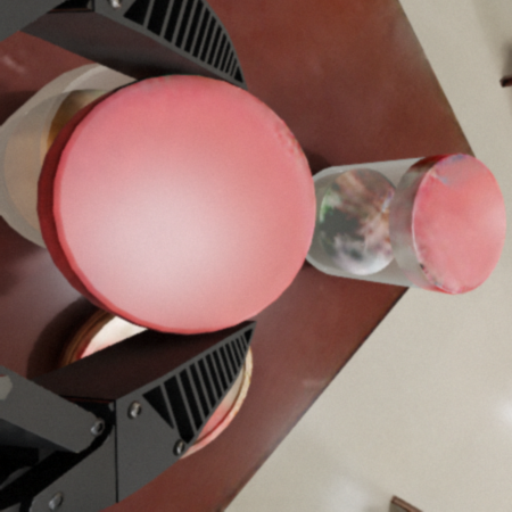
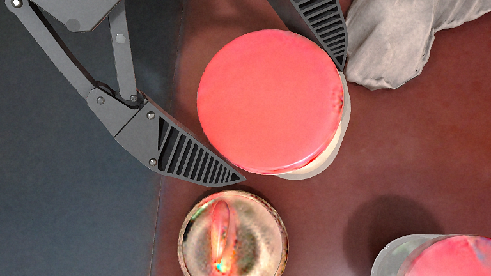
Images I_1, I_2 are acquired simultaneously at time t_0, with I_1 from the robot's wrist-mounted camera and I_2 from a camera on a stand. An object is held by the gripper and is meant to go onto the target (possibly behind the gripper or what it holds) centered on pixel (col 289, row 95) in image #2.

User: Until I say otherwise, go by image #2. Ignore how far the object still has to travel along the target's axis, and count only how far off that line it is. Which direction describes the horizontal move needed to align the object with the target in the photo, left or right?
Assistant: Right

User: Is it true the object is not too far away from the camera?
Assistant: Yes
